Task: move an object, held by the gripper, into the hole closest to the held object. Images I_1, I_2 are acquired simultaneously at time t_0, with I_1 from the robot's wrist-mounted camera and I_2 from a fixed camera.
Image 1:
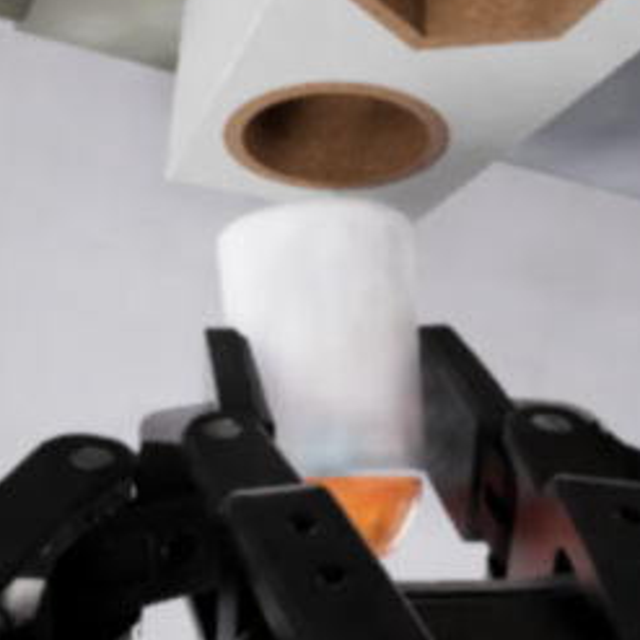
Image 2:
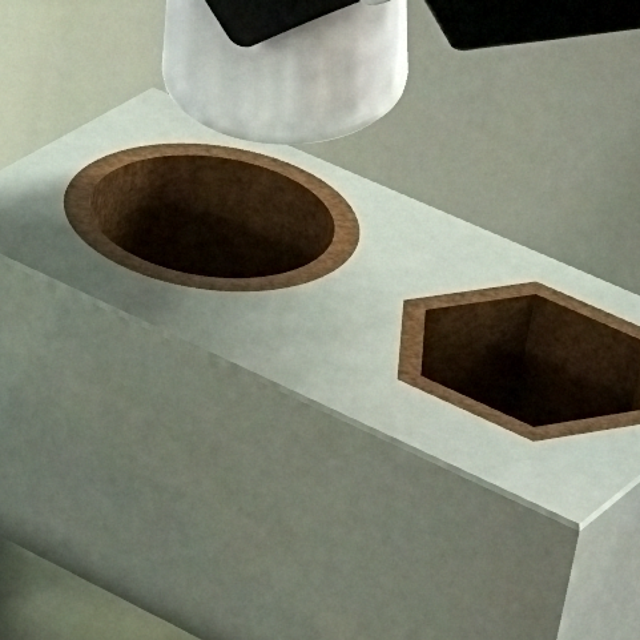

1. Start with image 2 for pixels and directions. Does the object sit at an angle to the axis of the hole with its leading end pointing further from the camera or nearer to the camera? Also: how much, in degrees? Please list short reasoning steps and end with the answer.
If it were straight, the object would be seen about 63° from end-on
It's seen about 57° from end-on
Its rear end leans 63 - 57 = 6° nearer to the camera, so its leading end points further from the camera
So: further, 6°
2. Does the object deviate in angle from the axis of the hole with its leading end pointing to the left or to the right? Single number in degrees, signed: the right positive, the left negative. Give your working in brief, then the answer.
Leading end at (284, 83)
10 mm back along its center line: (285, 24)
If it were straight, that would be at (293, 21)
The difference has a component of 7.1 px to the left
At about 7.03 px/mm, that's 7.1 / 7.03 = 1.0 mm
Its rear end leans asin(1.0 / 10) = 6° that way, so its leading end points to the right
So: 6
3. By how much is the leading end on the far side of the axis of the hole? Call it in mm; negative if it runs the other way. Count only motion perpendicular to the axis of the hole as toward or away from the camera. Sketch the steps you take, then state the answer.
Image 2: leading end at (284, 83), hole at (211, 214)
Image 1: leading end at (312, 228), hole at (333, 141)
Let g be the gap along the axis, d the offset away from image 2's camera, and s the offset to the right in image 2
s ≈ 7.8 mm
In image 2 it looks 20.1 mm out along the axis: 0.88 g + 0.48 d = 20.1
In image 1 it looks -3.0 mm across the axis (right is positive): -0.99 d - 0.16 s = -3.0
Solving: g = 21.9 mm, d = 1.8 mm
So: 1.8
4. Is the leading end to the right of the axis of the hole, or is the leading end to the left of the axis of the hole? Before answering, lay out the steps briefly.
Leading end at (284, 83), hole at (211, 214)
Gap along the axis ≈ 22.0 mm
Pushed straight in, it lands at (265, 216)
Its miss has a component of 52.8 px to the right
Scale that way ≈ 6.8 px/mm
Offset = 52.8 / 6.8 = 7.8 mm
So: right
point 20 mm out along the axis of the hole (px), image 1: (328, 235)
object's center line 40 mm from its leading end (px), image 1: (329, 446)
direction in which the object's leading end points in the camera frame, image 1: [-0.03, -0.97, 0.25]
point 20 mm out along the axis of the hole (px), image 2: (228, 94)
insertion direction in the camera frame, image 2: [-0.10, 0.84, 0.54]
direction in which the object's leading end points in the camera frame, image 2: [0.01, 0.78, 0.62]
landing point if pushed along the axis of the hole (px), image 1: (318, 122)
